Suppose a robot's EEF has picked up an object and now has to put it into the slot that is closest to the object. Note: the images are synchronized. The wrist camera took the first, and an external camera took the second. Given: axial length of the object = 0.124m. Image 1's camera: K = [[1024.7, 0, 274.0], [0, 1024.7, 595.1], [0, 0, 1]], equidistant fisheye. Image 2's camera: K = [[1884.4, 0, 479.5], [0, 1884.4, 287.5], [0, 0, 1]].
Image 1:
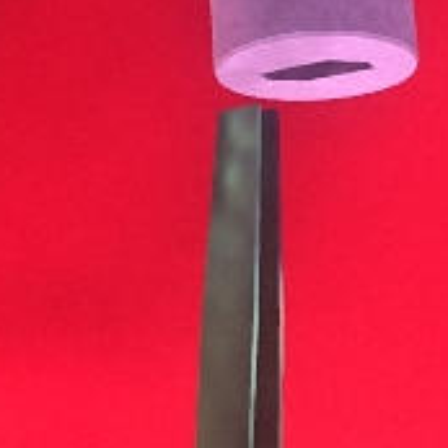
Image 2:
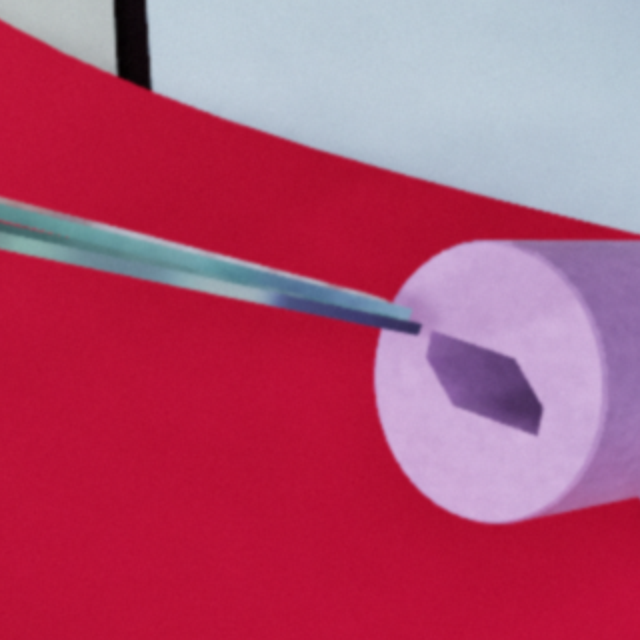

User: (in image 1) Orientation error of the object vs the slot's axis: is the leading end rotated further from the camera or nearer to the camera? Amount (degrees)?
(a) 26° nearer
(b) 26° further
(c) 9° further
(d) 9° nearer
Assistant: c
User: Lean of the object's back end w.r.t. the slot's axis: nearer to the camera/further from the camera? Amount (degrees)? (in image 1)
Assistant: 9° nearer
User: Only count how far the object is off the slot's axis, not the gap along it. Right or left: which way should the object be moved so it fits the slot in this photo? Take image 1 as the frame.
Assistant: right
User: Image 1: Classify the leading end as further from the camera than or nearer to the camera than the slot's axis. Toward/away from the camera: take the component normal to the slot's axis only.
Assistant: Nearer
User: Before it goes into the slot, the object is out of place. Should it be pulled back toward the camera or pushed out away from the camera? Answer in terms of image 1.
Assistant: Pushed out
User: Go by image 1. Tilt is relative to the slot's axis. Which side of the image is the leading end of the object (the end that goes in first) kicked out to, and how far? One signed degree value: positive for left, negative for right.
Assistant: -4°
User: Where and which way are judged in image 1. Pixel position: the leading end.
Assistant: (248, 108)
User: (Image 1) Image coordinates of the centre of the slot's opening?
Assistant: (316, 70)
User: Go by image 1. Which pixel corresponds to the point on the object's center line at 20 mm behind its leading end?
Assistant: (243, 274)
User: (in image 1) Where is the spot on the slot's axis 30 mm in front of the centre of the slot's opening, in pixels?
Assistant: (333, 326)
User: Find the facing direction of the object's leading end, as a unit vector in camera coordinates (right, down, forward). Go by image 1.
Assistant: [0.02, -1.00, -0.02]
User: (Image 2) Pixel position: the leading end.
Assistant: (393, 314)
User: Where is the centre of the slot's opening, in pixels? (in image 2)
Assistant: (483, 382)
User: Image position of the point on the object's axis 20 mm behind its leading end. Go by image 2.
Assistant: (232, 276)
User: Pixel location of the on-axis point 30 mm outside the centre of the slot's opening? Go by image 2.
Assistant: (227, 407)
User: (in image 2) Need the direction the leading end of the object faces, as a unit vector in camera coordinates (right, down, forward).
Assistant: [0.54, 0.15, 0.83]
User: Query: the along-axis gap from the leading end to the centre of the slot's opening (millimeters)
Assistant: 4
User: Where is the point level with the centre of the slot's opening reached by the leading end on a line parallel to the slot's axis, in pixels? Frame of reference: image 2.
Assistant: (426, 313)
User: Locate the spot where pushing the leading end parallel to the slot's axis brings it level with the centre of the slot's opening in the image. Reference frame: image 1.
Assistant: (246, 73)
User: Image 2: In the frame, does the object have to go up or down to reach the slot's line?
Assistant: It has to go down in the frame.
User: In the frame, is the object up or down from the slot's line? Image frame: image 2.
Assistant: It's up from the line in the frame.
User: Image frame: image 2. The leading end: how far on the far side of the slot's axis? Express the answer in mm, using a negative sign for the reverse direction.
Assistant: 5
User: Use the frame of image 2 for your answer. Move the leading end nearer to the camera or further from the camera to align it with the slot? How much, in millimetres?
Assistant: 5 mm nearer
